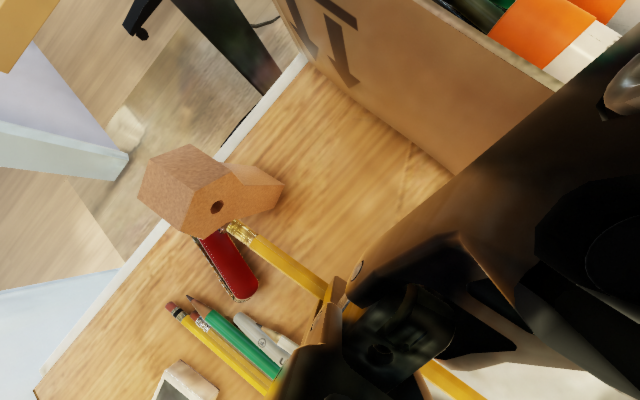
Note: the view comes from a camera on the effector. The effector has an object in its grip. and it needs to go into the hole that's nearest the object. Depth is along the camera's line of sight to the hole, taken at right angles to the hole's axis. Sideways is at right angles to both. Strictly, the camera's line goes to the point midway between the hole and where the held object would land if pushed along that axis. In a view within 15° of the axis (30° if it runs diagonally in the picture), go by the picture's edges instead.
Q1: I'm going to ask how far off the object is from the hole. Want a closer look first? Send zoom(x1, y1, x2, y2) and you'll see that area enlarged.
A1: zoom(170, 180, 300, 310)
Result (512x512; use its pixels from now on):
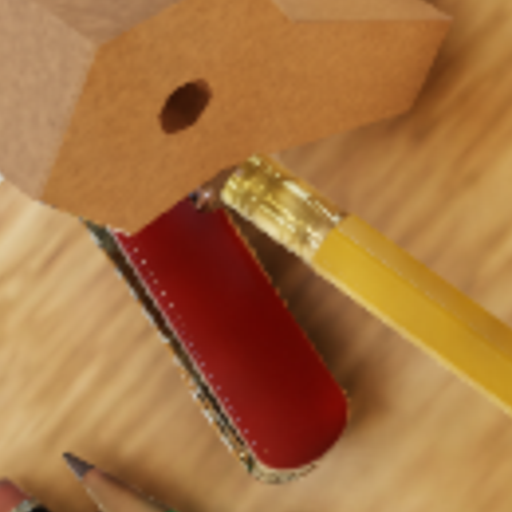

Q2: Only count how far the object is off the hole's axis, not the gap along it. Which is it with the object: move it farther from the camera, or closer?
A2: Move it farther from the camera, 6.3 mm.

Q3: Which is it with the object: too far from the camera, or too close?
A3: Too close to the camera, 6.3 mm.

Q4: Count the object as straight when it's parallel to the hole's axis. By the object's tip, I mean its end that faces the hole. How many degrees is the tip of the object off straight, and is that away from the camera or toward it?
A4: 6°, toward the camera

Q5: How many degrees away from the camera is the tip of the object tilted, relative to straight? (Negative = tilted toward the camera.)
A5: -6°
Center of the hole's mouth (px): (185, 106)
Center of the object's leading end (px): (244, 176)
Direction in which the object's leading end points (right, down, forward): [-0.82, -0.55, 0.15]
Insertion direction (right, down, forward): [-0.83, -0.51, 0.24]
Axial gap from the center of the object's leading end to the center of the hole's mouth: 16.1 mm
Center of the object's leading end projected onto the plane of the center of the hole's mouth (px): (147, 106)
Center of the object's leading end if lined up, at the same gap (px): (278, 172)
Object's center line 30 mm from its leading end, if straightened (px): (444, 321)
